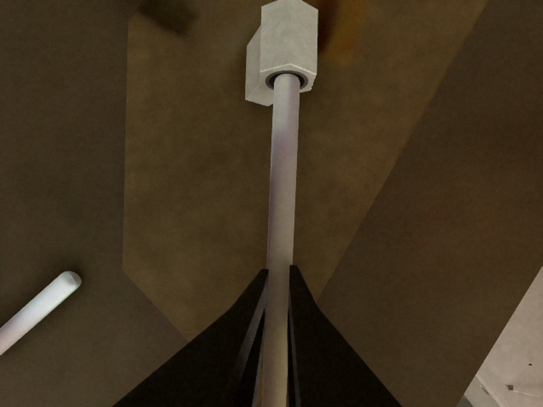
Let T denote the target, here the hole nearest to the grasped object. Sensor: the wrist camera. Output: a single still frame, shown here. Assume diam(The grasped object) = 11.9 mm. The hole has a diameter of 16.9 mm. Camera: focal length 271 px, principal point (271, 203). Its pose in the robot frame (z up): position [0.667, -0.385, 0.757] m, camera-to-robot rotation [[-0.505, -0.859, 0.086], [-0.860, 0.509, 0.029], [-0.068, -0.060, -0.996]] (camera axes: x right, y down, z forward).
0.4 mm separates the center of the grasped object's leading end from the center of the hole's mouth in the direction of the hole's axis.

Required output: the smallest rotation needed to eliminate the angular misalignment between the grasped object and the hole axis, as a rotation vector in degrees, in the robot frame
[-2, -4, 1]
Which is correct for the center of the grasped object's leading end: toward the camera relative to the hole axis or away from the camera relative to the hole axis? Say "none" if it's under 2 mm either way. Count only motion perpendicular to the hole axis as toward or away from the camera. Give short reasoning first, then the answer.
Leading end at (287, 79), hole at (286, 82)
Gap along the axis ≈ 0.4 mm
Pushed straight in, it lands at (287, 78)
Its miss has a component of 3.5 px toward the camera
Scale that way ≈ 1.09 px/mm
Offset = 3.5 / 1.09 = 3.2 mm
Answer: Toward
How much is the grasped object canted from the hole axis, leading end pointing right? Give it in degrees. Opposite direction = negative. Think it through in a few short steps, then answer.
Leading end at (287, 79)
50 mm back along its center line: (282, 185)
If it were straight, that would be at (284, 186)
The difference has a component of 1.8 px left
At about 2.25 px/mm, that's 1.8 / 2.25 = 0.8 mm
Its tail end leans asin(0.8 / 50) = 1° that way, so its leading end points right
Answer: 1
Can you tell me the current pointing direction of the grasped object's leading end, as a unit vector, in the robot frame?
[0.84, -0.54, -0.08]
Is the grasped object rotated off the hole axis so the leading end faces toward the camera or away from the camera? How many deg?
Away, 5 degrees
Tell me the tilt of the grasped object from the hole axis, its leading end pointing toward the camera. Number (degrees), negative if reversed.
-5
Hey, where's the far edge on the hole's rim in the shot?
(286, 90)
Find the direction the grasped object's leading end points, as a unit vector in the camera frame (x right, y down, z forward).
[0.05, -0.99, 0.14]
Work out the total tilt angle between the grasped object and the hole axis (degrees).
5 degrees
